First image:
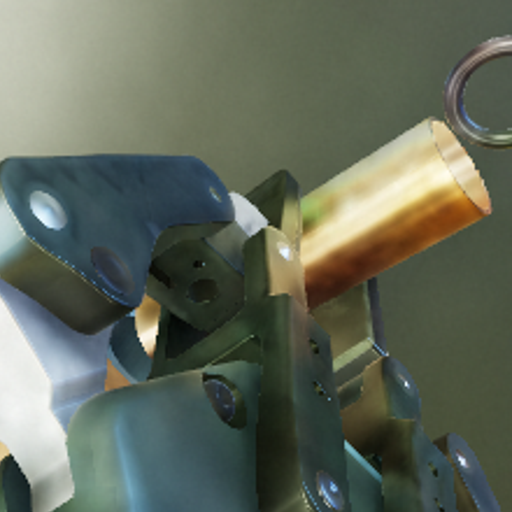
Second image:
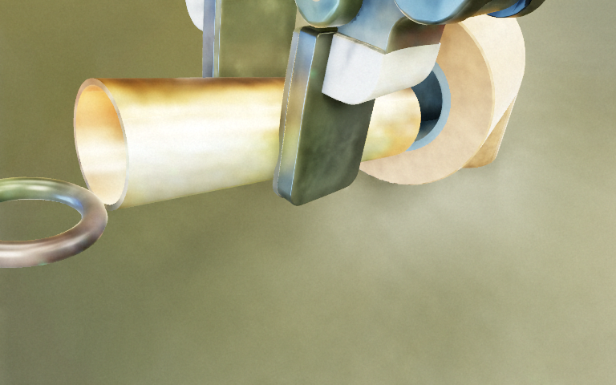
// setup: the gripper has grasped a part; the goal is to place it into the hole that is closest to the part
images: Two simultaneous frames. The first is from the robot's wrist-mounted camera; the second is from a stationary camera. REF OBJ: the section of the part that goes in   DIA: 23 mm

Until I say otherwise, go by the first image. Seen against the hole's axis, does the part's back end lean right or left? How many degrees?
19° right
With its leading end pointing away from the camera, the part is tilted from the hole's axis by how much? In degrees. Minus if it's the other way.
6
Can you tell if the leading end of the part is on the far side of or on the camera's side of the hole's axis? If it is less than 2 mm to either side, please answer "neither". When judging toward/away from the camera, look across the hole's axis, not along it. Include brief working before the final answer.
The first image: leading end at [168, 336], hole at [158, 356]
The second image: leading end at [386, 116], hole at [394, 99]
Let g be the gap along the axis, d the offset away from the first image's camera, and s the offset to the right in the first image
s ≈ -1.1 mm
In the first image it looks 5.7 mm out along the axis: 0.84 g + 0.54 d = 5.7
In the second image it looks 4.8 mm out along the axis: 0.46 g + 0.81 d + 0.37 s = 4.8
Solving: g = 4.2 mm, d = 4.1 mm
So: far side
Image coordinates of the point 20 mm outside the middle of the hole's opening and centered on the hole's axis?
[200, 300]
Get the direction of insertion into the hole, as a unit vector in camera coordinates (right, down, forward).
[-0.53, 0.72, 0.45]
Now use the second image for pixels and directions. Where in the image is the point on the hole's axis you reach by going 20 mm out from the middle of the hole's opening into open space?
[365, 121]
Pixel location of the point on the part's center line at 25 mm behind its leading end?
[327, 122]
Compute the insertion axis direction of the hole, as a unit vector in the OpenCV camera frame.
[0.51, -0.43, 0.74]
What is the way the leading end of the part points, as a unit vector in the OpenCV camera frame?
[0.71, -0.17, 0.68]
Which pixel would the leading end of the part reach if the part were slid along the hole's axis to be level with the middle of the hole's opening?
[391, 112]
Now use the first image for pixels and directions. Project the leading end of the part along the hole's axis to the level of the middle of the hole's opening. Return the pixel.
[160, 346]
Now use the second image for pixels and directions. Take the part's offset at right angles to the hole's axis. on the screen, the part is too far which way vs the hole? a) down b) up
a
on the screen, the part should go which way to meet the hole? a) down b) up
b
